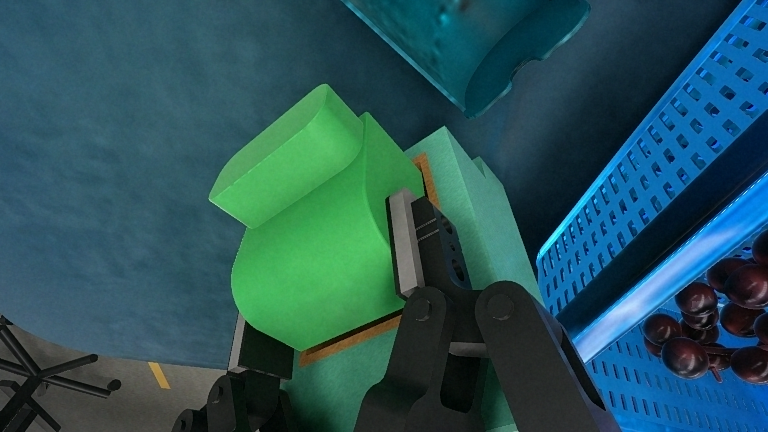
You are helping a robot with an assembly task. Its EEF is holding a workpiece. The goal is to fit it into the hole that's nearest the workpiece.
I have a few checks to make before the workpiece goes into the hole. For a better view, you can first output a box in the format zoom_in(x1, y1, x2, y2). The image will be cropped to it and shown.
zoom_in(250, 82, 600, 432)
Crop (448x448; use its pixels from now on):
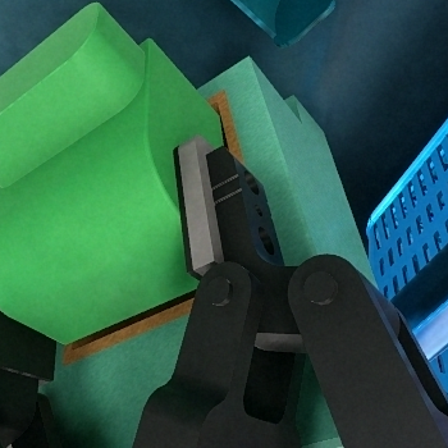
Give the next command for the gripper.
Tilt the workpiece's tail end 4° down in the image and 5° closer to the camera, pivoting on its leading end. Shift the workpiece 5.4 mm farther from the camera. Then slide it straight in.
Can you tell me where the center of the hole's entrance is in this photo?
(148, 218)
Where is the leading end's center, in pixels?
(146, 223)
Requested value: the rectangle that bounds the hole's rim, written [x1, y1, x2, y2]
[71, 101, 257, 350]
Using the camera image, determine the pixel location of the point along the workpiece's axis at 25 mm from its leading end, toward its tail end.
(91, 179)
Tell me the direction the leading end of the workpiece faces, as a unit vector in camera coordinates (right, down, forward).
[0.61, 0.57, 0.55]
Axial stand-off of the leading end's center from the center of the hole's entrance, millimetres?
4.3 mm
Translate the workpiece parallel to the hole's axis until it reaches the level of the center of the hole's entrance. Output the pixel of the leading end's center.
(154, 228)
